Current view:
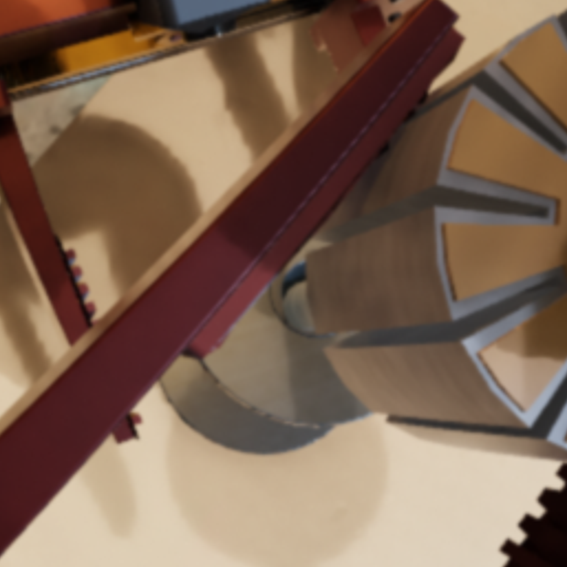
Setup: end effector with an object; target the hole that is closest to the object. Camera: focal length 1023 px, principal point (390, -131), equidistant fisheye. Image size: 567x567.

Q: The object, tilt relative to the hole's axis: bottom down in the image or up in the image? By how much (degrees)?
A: up, 10°
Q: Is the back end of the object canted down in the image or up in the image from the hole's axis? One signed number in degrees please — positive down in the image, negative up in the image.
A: +10
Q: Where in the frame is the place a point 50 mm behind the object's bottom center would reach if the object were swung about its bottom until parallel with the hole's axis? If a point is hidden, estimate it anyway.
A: (375, 231)
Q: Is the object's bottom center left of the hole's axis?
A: yes
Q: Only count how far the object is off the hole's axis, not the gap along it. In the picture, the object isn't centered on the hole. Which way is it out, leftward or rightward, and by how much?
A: Leftward, 2.6 mm
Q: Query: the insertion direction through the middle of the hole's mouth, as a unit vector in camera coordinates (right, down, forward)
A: [-0.29, 0.60, 0.74]
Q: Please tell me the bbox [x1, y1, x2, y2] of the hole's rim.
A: [282, 261, 348, 324]
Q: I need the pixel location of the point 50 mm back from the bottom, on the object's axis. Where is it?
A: (395, 289)
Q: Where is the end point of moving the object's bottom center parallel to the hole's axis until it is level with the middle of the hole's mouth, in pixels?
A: (302, 309)
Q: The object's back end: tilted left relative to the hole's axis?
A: no
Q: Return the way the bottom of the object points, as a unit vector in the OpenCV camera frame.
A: [-0.35, 0.44, 0.83]
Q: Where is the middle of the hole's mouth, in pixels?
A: (315, 292)
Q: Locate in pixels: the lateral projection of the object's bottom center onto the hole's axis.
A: (319, 289)
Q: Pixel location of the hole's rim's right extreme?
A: (348, 295)
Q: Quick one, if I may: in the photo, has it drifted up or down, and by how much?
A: Down, 3.9 mm
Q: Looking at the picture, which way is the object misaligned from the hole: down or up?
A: Down
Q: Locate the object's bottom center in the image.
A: (306, 306)
